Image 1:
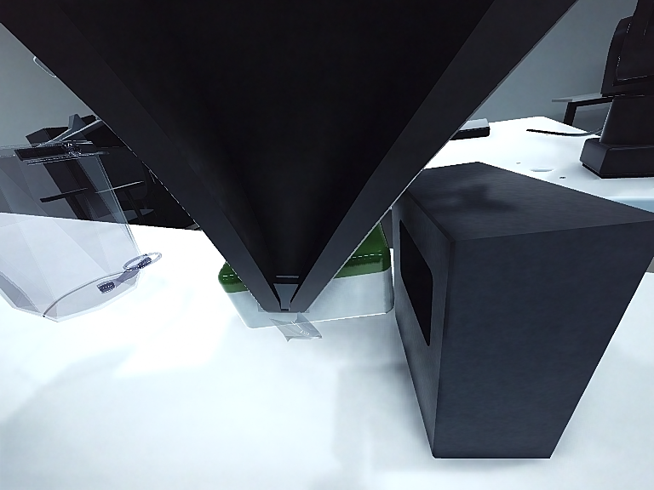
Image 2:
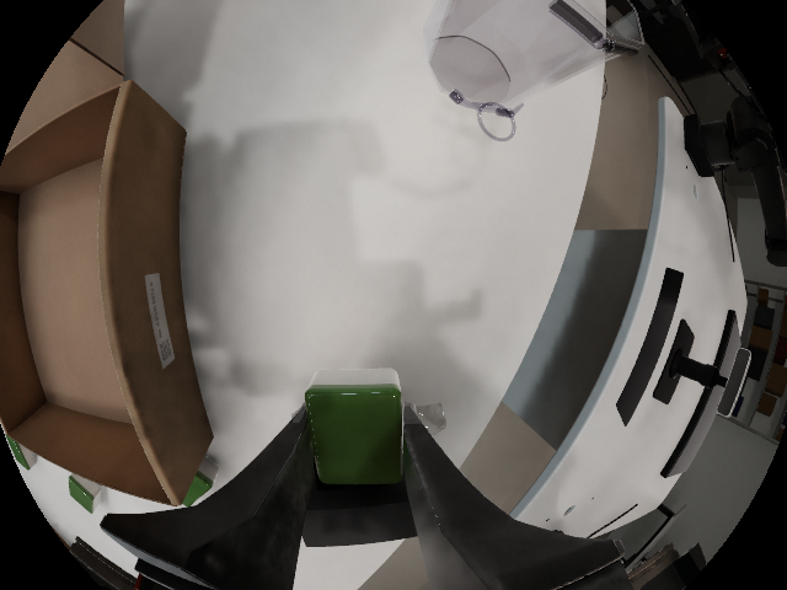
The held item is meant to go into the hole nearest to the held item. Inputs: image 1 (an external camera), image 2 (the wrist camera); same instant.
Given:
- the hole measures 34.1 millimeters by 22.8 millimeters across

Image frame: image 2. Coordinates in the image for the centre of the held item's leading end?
(361, 469)

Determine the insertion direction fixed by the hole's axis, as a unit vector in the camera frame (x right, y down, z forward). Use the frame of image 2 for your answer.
[0.00, 0.99, 0.17]

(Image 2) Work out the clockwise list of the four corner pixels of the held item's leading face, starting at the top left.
(327, 454), (397, 453), (401, 485), (320, 485)

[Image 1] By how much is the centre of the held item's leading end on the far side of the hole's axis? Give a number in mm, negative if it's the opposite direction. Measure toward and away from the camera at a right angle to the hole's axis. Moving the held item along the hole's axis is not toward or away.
1.1

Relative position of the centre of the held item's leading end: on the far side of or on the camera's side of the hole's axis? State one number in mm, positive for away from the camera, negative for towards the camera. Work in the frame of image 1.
1.1

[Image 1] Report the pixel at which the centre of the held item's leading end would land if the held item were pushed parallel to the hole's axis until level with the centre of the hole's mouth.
(407, 245)

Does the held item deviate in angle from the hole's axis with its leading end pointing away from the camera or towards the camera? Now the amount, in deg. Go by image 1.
1° towards

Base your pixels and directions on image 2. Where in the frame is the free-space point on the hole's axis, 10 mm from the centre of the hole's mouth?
(347, 455)

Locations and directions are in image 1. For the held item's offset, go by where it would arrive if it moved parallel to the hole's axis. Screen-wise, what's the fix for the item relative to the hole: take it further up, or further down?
Take it further down on the screen.

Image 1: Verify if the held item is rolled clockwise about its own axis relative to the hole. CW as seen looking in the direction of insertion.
yes

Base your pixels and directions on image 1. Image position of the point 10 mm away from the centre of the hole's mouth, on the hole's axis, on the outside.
(377, 277)

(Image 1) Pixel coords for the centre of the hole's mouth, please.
(412, 274)

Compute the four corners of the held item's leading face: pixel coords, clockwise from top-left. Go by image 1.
(372, 194), (392, 251), (396, 314), (378, 246)

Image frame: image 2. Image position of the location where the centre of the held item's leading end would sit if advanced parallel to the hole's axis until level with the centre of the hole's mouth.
(362, 480)

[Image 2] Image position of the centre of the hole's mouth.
(349, 471)

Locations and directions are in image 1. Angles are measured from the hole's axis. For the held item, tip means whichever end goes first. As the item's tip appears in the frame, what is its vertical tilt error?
Tip tilted up

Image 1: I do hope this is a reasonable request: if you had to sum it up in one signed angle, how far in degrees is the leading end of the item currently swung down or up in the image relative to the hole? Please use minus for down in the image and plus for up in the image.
+3°

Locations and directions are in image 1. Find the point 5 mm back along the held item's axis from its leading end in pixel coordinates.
(366, 250)

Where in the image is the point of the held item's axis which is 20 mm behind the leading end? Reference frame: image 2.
(357, 432)

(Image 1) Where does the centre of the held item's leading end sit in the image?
(383, 248)

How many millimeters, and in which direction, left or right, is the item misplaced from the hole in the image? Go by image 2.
5.6 mm, right
